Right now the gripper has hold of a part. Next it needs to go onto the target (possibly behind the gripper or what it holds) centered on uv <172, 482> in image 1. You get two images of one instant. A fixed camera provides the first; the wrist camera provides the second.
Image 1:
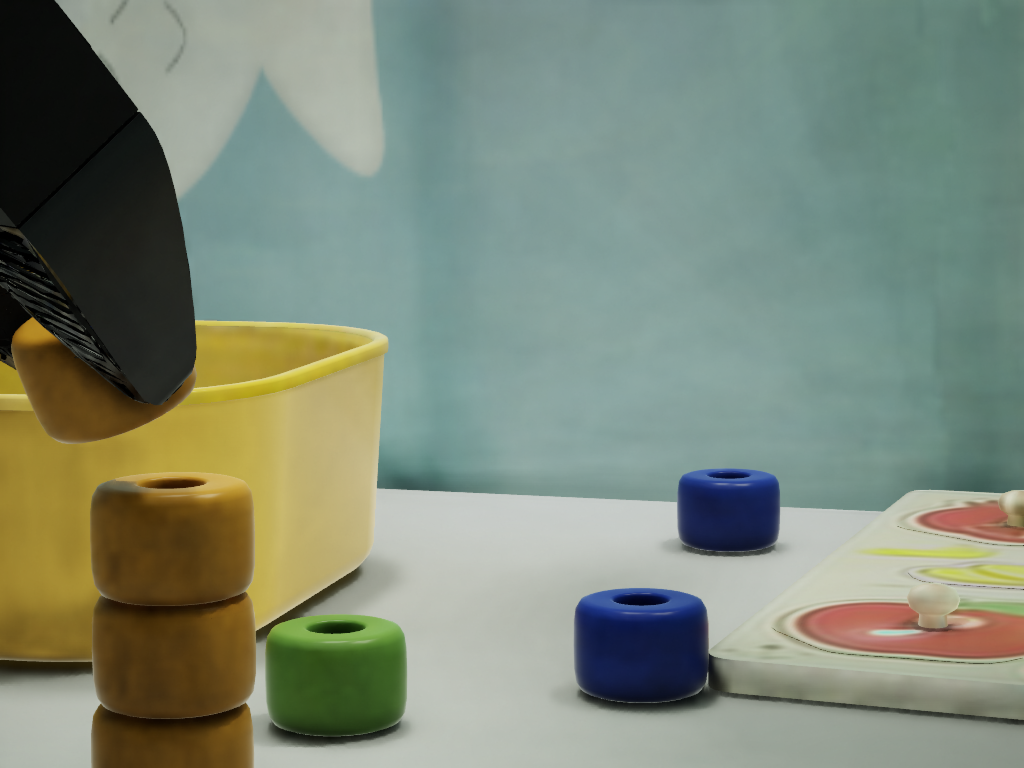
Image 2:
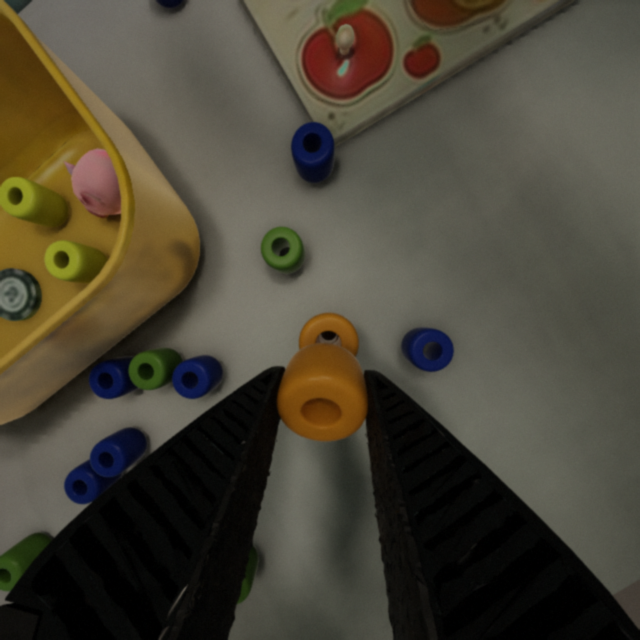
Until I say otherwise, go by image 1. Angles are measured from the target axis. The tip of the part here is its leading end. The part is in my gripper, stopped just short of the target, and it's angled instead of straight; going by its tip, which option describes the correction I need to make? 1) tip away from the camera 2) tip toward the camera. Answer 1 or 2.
2
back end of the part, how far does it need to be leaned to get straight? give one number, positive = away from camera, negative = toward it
+10.8°
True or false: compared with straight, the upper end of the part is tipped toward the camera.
True
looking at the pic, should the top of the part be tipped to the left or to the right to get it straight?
right
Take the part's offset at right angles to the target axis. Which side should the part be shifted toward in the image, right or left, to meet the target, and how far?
Right, 7.6 mm
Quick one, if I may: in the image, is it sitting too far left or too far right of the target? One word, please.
left
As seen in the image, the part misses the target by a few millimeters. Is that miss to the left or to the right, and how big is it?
To the left, 7.6 mm
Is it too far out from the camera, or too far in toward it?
Too far in toward the camera, 3.1 mm.
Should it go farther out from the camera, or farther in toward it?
Farther out from the camera, 3.1 mm.
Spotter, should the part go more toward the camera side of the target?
No
